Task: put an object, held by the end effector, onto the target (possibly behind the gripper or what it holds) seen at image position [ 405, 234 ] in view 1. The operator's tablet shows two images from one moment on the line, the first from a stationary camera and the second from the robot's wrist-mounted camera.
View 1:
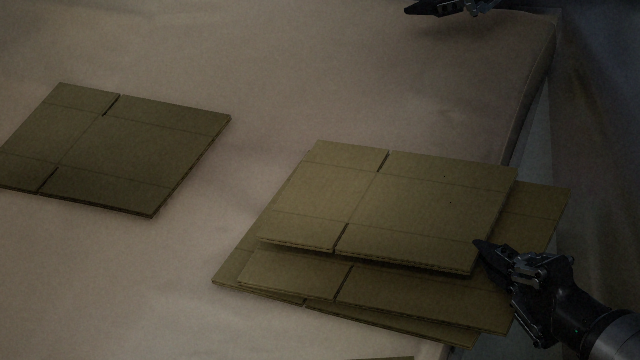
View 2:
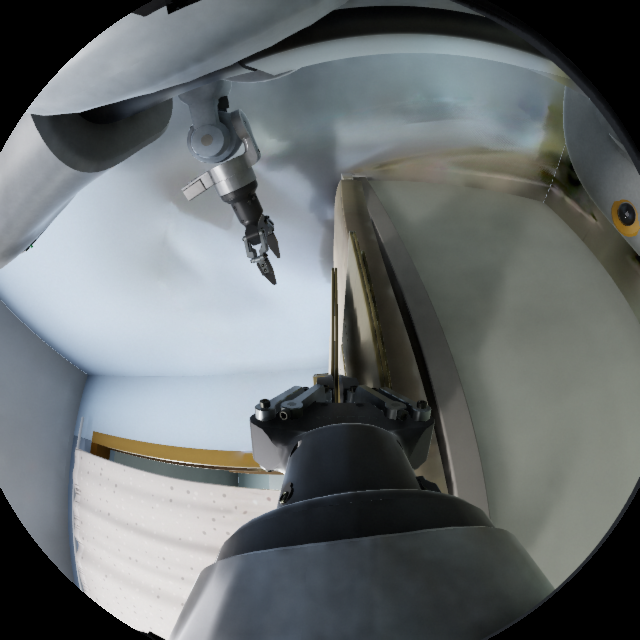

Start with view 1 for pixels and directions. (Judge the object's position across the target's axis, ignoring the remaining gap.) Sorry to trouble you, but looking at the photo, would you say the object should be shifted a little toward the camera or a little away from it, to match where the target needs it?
toward
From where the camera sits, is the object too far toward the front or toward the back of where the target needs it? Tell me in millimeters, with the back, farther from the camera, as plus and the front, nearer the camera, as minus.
+14.0 mm
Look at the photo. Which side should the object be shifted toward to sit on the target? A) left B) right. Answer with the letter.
B
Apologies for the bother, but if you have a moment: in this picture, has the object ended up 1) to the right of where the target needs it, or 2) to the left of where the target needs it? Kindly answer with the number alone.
2
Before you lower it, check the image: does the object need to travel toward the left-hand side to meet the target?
No
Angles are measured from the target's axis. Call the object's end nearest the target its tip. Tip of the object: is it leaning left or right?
Left.
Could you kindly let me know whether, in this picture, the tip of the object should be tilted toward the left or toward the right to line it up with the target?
The tip should be tilted toward the right.
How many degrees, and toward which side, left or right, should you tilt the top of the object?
4 degrees, left
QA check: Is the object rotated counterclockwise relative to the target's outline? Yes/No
Yes
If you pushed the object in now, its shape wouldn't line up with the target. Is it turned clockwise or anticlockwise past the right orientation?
It's turned anticlockwise past it.
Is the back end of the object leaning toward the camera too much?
No
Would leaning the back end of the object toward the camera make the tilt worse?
No
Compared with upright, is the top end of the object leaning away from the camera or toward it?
away
